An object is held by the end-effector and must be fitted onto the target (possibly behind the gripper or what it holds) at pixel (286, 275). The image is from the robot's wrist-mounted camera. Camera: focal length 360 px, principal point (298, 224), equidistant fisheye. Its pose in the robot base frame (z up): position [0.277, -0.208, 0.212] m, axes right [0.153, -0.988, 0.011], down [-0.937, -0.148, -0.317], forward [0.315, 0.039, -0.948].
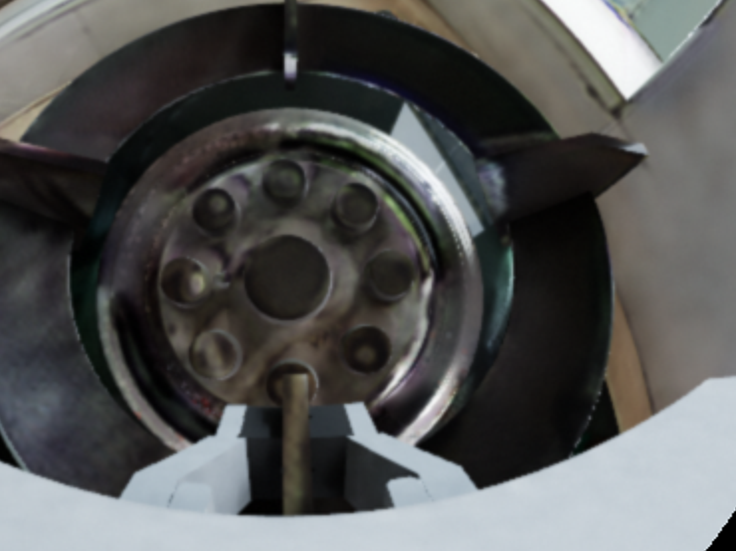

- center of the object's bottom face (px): (291, 246)
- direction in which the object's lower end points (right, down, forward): [-0.02, 0.49, 0.87]
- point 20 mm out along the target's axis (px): (285, 266)
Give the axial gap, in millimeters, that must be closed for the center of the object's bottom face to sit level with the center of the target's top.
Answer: Can't tell exactly when looking along the axis: probably 20 to 38 mm. A look from the side would settle it.
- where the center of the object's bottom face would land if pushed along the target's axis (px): (291, 258)
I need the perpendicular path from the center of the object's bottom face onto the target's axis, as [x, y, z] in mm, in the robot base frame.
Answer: [-8.5, 1.1, 0.0]
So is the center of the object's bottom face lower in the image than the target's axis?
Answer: no
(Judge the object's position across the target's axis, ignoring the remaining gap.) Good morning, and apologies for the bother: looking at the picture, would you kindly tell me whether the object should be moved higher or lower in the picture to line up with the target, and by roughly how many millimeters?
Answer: Lower, by 8.2 mm
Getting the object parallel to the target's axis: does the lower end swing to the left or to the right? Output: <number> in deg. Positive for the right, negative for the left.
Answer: 0
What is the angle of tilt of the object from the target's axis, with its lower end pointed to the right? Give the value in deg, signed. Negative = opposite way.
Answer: 0
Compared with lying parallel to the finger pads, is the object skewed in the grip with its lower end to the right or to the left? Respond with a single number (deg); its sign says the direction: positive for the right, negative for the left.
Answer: 0
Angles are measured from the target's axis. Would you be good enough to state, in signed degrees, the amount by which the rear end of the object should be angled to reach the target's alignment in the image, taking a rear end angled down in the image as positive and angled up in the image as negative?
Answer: +11°
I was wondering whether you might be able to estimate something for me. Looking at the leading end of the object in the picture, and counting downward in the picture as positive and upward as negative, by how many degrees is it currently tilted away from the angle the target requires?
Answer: +11°
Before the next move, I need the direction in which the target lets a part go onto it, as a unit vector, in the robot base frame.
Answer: [0.00, 0.00, -1.00]
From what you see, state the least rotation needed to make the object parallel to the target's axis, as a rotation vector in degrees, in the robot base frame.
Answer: [1, -11, 0]
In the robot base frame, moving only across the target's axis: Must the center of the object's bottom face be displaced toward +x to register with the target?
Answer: no
